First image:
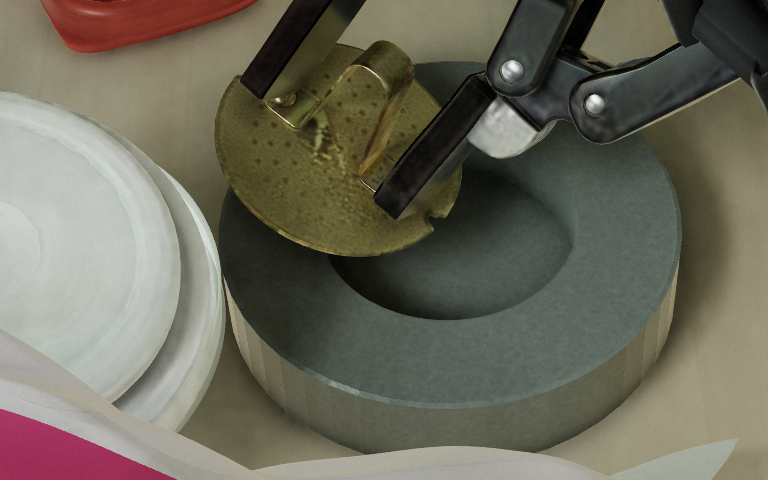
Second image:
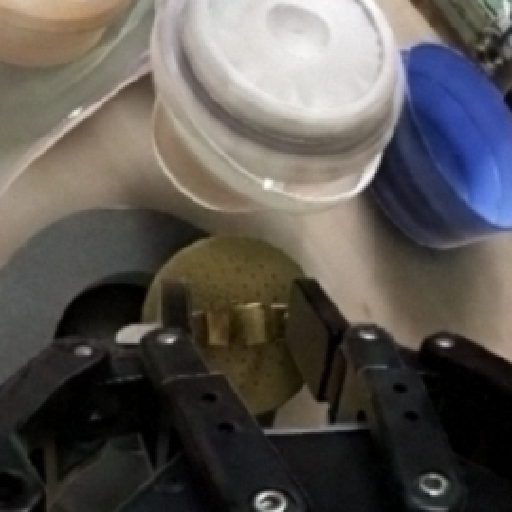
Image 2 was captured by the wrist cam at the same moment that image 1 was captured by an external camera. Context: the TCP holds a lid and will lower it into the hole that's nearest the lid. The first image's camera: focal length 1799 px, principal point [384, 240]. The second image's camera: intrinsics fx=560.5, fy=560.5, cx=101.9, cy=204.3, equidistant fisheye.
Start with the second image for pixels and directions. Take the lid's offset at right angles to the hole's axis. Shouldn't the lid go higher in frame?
No
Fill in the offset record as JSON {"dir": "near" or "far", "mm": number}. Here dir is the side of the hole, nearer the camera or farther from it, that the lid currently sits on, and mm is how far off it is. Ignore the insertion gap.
{"dir": "far", "mm": 26.1}
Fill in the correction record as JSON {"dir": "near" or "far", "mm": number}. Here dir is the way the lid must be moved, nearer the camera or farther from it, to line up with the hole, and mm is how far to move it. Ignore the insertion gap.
{"dir": "near", "mm": 26.1}
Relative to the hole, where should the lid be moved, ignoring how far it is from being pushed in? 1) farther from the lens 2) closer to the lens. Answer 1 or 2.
2
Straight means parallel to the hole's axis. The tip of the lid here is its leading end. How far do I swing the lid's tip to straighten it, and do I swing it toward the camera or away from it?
21°, toward the camera
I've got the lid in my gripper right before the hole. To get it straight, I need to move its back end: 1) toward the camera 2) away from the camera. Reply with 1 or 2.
2
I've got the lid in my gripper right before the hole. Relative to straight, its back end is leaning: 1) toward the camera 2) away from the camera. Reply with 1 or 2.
1
